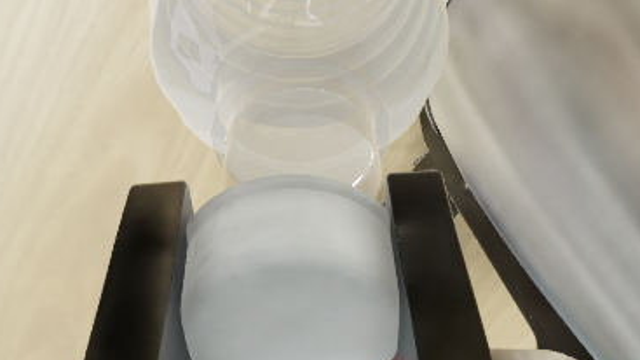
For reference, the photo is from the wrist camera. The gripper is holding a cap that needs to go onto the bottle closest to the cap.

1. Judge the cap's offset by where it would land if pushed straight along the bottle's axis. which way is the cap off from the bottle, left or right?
left
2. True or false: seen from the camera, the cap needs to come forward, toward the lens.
False
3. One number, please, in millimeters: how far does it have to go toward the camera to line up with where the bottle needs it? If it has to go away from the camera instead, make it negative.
-4.4 mm
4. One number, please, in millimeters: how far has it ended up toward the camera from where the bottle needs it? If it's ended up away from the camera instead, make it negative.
+4.4 mm
